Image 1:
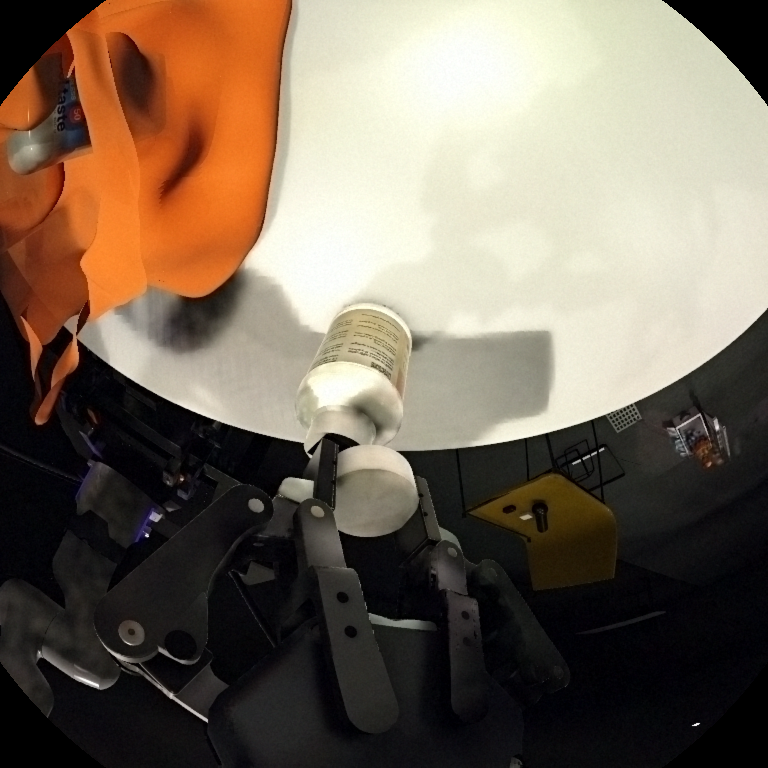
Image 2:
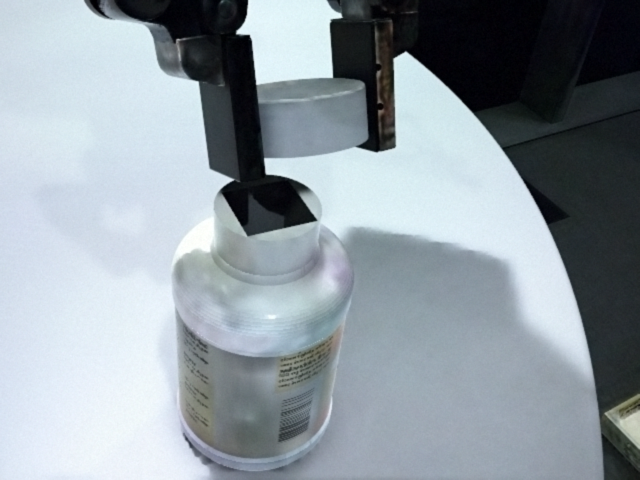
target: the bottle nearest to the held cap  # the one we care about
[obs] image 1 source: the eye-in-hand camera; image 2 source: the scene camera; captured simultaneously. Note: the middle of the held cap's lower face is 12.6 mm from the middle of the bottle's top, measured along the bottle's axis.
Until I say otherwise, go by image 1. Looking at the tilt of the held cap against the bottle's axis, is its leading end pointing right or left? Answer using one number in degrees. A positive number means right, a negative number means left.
-8
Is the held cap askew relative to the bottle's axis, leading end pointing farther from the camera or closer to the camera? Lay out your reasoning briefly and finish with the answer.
If it were straight, the held cap would be seen about 61° from end-on
It's seen about 41° from end-on
Its tail end leans 61 - 41 = 20° closer to the camera, so its leading end points farther from the camera
Answer: Farther
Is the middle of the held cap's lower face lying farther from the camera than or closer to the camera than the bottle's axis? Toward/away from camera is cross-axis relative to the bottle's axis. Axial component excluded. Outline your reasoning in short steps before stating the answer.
Image 1: leading end at (367, 481), bottle at (335, 453)
Image 2: leading end at (301, 141), bottle at (268, 205)
Let g be the gap along the axis, d the offset away from image 1's camera, and s the offset to the right in image 1
s ≈ 16.8 mm
In image 1 it looks 7.9 mm out along the axis: 0.84 g + 0.54 d - 0.04 s = 7.9
In image 2 it looks 19.2 mm out along the axis: 0.79 g - 0.4 d + 0.46 s = 19.2
Solving: g = 12.6 mm, d = -3.8 mm
Answer: Closer
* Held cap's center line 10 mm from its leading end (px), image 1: (369, 497)
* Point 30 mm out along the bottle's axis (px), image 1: (319, 511)
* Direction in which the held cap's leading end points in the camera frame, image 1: [-0.09, -0.40, 0.91]
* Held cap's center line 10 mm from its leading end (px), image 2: (297, 107)
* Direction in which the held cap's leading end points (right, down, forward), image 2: [0.08, 0.94, 0.34]
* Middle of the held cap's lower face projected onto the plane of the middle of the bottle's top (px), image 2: (297, 177)
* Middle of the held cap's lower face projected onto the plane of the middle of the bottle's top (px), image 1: (372, 458)
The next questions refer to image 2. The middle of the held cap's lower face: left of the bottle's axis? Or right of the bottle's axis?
Right
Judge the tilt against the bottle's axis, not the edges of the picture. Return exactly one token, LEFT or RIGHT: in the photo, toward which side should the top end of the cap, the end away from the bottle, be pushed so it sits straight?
RIGHT
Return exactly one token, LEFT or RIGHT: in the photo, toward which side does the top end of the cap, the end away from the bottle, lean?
LEFT
